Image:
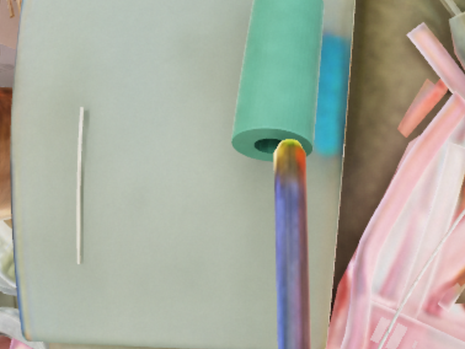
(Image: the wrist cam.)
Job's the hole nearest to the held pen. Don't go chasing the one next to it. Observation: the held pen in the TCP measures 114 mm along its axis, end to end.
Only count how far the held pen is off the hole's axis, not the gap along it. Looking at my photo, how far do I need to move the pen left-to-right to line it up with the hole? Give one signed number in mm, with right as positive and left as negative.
-4.6 mm
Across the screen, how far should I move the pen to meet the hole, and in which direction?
4.6 mm to the left
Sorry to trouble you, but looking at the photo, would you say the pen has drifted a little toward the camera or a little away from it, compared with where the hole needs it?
toward
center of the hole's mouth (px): [272, 146]
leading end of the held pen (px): [289, 143]
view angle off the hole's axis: 65 degrees
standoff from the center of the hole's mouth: 0.9 mm
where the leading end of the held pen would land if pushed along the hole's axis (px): [289, 140]
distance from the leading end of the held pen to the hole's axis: 6.7 mm
